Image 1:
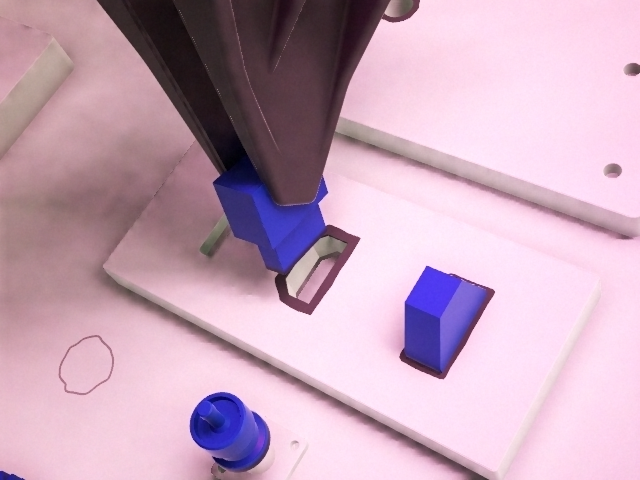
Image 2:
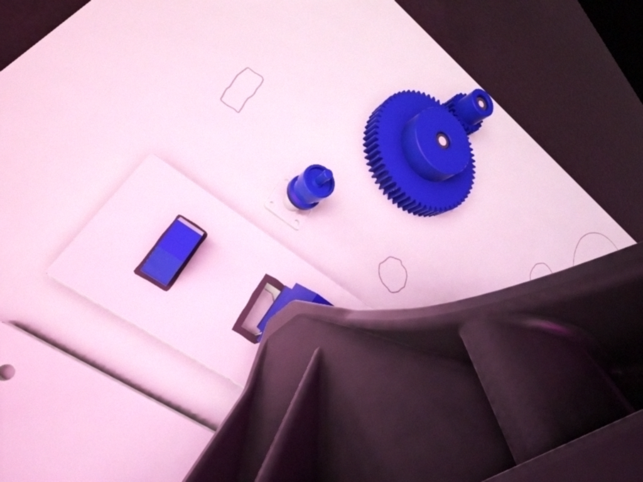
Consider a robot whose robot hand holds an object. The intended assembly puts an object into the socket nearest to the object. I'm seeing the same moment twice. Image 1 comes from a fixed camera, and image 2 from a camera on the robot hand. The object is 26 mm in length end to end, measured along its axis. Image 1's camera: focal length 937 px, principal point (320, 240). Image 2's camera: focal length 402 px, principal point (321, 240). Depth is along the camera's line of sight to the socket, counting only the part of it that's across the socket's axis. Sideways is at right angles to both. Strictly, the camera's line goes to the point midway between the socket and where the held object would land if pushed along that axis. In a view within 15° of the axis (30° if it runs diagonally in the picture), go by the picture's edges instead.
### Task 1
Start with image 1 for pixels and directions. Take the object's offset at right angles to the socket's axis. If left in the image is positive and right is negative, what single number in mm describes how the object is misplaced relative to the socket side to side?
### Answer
+1.6 mm
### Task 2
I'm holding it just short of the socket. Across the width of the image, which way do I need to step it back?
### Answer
To the right.
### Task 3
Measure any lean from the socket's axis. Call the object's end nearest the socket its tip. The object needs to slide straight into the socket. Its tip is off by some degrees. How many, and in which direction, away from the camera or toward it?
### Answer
15.7 degrees, toward the camera.
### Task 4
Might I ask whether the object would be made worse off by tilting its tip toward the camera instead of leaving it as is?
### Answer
Yes
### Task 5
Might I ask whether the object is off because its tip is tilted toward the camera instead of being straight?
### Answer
Yes
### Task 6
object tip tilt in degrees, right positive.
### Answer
-9.3
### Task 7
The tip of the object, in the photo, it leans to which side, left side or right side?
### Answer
left
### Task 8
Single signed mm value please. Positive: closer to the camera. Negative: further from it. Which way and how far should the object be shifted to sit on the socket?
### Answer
1.8
